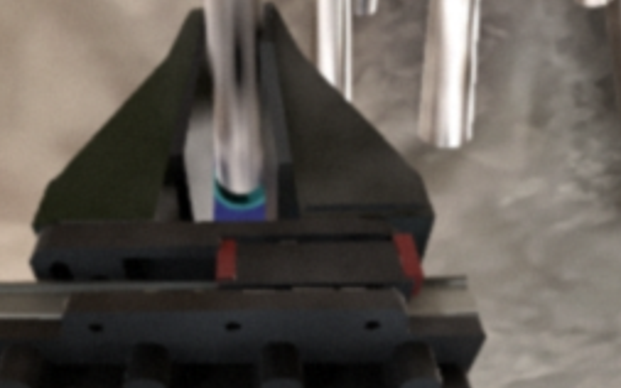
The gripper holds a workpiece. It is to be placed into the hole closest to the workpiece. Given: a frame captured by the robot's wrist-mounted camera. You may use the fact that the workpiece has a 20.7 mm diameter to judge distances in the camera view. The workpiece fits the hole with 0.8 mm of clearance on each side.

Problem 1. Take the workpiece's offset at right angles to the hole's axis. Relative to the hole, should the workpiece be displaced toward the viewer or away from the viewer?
Toward the viewer

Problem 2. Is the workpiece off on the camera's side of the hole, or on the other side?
the other side

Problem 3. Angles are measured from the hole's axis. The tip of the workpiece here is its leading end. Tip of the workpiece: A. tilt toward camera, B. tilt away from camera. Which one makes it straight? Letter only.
A

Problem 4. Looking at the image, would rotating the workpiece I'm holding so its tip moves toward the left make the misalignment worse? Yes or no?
Yes
